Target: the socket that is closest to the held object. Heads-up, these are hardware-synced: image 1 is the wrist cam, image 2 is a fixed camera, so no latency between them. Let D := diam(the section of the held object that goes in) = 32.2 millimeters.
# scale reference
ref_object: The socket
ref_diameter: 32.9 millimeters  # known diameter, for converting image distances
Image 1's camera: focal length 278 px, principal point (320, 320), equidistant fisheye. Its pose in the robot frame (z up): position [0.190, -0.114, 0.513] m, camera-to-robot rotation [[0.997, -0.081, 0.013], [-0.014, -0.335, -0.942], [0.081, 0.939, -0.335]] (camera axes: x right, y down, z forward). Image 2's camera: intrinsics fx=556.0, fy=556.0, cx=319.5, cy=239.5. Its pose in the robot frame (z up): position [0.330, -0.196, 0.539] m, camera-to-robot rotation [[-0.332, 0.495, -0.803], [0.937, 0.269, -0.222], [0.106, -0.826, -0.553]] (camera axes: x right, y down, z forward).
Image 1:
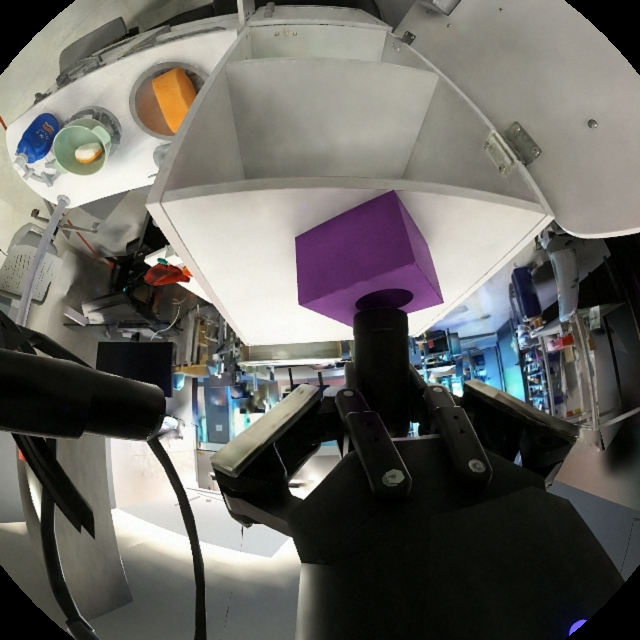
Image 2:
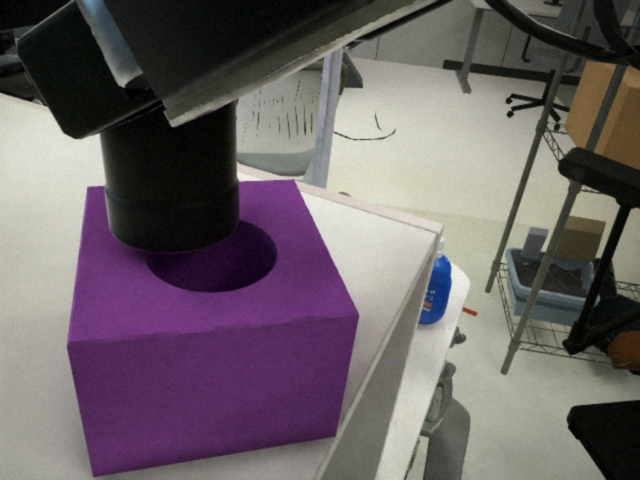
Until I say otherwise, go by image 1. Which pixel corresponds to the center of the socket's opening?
(384, 301)
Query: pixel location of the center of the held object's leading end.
(380, 314)
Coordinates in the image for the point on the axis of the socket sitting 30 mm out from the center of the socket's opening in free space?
(393, 354)
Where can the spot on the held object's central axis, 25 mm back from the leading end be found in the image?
(381, 357)
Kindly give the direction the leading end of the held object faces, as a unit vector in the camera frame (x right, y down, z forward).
[0.01, -0.97, 0.25]
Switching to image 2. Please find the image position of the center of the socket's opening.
(212, 250)
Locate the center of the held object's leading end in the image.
(176, 226)
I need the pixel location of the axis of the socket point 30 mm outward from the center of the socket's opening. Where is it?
(212, 140)
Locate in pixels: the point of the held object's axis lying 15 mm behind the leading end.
(172, 171)
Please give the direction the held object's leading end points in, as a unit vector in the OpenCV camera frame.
[-0.05, 0.89, 0.45]
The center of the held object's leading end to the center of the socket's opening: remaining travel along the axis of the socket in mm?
3.2 mm
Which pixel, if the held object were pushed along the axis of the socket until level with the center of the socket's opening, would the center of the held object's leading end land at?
(177, 237)
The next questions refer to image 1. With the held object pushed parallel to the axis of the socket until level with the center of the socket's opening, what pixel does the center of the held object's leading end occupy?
(379, 309)
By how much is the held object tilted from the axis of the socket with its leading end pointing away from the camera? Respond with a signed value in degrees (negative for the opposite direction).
-4
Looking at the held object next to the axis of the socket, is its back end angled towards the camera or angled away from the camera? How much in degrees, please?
4° away
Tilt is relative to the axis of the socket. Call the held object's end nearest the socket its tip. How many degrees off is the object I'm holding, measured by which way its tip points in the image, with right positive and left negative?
6°
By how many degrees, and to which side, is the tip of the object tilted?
6° to the right
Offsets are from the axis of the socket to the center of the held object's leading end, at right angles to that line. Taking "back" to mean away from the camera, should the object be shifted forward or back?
forward
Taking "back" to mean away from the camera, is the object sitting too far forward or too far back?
too far back
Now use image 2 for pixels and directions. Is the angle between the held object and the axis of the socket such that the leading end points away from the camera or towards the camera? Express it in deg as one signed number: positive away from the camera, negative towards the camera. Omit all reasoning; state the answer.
-7
